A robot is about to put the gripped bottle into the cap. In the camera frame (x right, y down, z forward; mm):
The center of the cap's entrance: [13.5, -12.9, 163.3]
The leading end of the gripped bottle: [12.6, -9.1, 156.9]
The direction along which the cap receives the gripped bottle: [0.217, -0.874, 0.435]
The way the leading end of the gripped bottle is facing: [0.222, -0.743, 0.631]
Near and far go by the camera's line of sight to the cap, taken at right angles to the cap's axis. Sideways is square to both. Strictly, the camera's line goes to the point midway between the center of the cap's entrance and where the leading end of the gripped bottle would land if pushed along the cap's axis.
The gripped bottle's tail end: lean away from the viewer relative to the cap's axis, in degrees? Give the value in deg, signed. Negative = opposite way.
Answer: -13.5

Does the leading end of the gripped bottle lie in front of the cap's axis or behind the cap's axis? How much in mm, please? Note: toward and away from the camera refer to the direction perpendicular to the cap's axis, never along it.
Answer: In front, 4.0 mm

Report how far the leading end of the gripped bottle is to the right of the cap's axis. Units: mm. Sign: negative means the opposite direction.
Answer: 0.4
